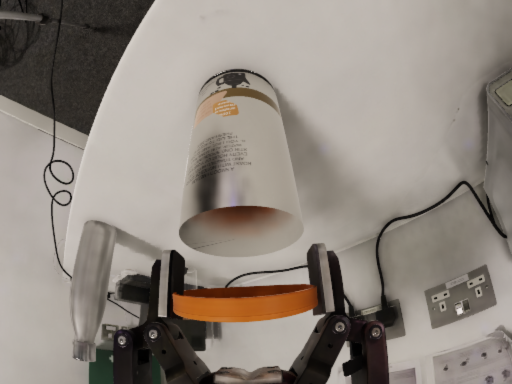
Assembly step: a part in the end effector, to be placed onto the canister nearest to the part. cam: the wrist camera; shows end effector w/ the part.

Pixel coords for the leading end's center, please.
(244, 290)
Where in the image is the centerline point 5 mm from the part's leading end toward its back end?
(245, 299)
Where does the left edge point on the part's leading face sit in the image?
(175, 291)
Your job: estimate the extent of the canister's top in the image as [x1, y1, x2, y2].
[178, 205, 304, 257]
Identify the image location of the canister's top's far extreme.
(242, 257)
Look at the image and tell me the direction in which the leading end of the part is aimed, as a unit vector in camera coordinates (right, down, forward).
[-0.06, -0.94, 0.32]
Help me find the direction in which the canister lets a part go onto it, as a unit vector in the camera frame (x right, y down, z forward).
[-0.07, -0.83, 0.55]
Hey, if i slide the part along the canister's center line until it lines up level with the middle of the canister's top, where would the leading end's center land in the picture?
(241, 238)
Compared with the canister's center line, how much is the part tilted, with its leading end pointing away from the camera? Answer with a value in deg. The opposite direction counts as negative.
-15
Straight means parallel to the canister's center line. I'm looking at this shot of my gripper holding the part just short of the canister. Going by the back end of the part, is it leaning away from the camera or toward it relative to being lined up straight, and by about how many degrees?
Away from the camera, 15°
